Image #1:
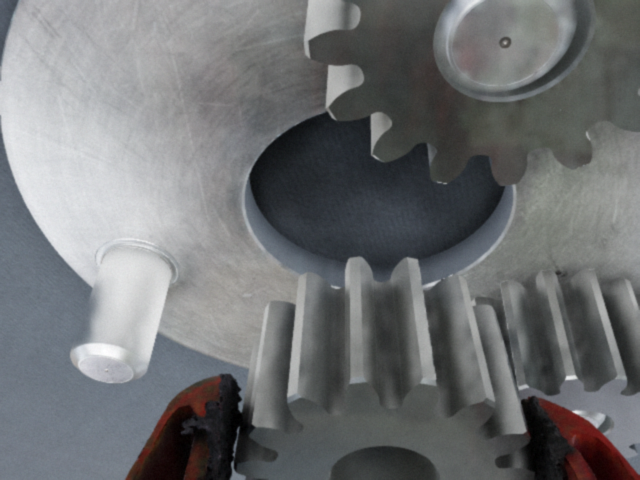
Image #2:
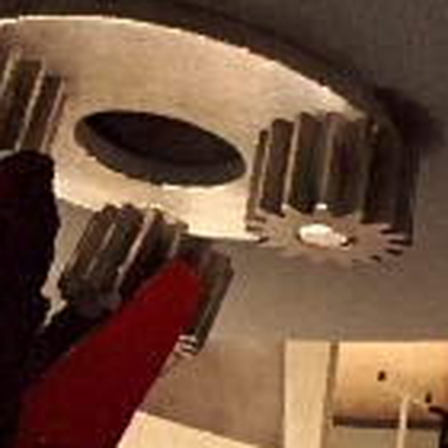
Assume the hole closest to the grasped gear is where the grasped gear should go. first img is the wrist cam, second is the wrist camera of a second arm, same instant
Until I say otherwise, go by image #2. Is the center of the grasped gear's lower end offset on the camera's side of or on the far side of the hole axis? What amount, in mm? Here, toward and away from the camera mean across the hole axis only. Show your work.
Image #2: leading end at [164, 244], hole at [158, 153]
Image #1: leading end at [376, 351], hole at [376, 213]
Let g be the gap along the axis, d the offset away from image #2's camera, and s the offset to the right in image #2
s ≈ 7.2 mm
In image #2 it looks 24.5 mm out along the axis: 0.92 g + 0.39 d - 0.01 s = 24.5
In image #1 it looks -0.3 mm across the axis (right is positive): -0.98 d + 0.22 s = -0.3
Solving: g = 25.9 mm, d = 1.9 mm
Final answer: Far side, 1.9 mm
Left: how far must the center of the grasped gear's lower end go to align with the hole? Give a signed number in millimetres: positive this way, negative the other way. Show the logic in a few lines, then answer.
Leading end at [164, 244], hole at [158, 153]
Gap along the axis ≈ 25.8 mm
Pushed straight in, it lands at [182, 161]
Its miss has a component of 24.9 px right
Scale that way ≈ 3.45 px/mm
Offset = 24.9 / 3.45 = 7.2 mm
Final answer: 7.2
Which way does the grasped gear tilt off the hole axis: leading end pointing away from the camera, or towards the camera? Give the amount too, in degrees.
Away, 5°
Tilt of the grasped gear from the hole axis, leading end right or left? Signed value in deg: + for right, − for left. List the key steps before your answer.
Leading end at [164, 244]
10 mm back along its center line: [149, 274]
If it were straight, that would be at [156, 277]
The difference has a component of 7.9 px left
At about 3.65 px/mm, that's 7.9 / 3.65 = 2.2 mm
Its rear end leans asin(2.2 / 10) = 13° that way, so its leading end points right
Final answer: 13
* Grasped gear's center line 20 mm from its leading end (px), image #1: [381, 449]
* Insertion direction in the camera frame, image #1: [0.05, -0.75, 0.66]
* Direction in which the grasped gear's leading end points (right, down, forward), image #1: [0.03, -0.58, 0.81]
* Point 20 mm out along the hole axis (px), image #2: [143, 217]
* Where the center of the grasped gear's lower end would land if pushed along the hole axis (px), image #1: [375, 239]
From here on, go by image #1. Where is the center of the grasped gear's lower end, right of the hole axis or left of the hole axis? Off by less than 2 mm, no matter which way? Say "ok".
ok
